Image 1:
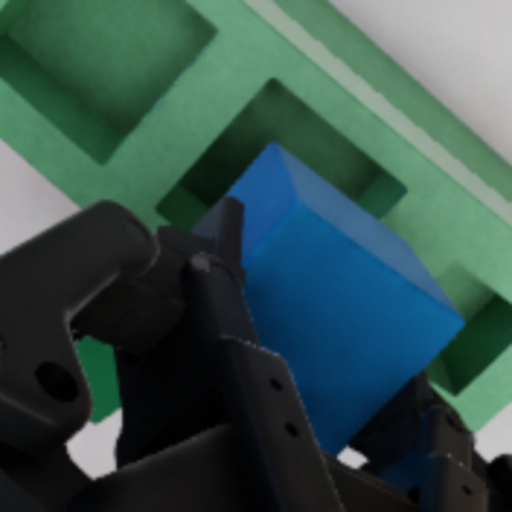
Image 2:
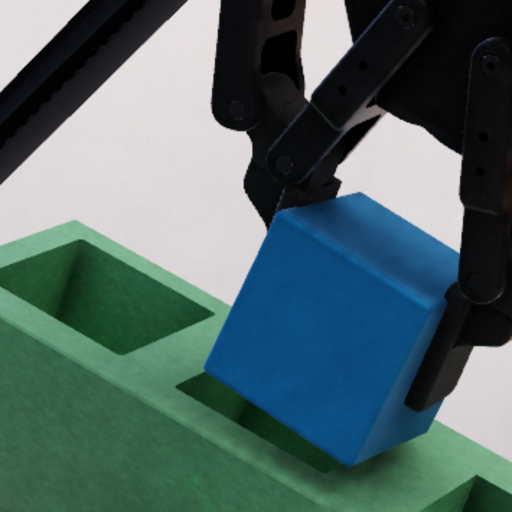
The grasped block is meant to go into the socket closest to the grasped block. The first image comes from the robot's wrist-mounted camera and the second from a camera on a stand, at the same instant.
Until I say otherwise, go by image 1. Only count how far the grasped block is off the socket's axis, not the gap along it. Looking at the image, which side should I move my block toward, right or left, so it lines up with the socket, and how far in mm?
Left, 1 mm
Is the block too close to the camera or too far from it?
Too far
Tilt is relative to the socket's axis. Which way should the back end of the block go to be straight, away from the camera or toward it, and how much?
Away from the camera, 1.8 degrees.
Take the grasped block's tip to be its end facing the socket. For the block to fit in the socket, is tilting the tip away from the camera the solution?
No
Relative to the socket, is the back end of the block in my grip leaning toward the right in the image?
Yes
